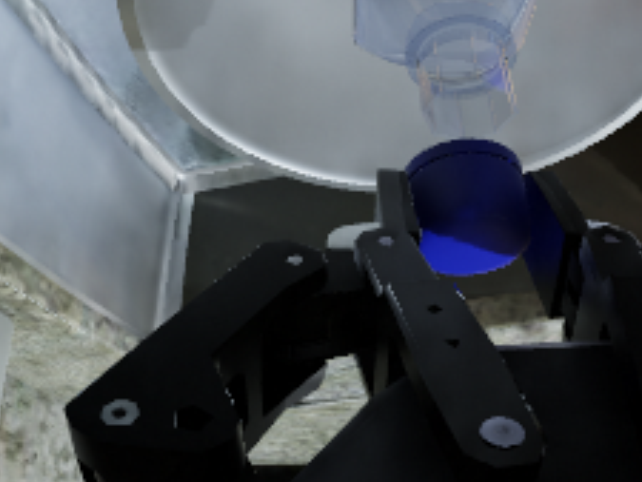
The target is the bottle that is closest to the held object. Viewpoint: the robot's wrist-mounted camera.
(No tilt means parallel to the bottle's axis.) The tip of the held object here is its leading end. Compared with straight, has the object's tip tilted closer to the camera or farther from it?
Farther from the camera.

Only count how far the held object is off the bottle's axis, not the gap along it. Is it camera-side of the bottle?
No.

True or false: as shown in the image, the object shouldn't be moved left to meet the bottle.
True

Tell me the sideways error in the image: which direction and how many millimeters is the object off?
Left, 4.7 mm

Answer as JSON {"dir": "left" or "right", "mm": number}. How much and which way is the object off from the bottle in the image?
{"dir": "left", "mm": 4.7}
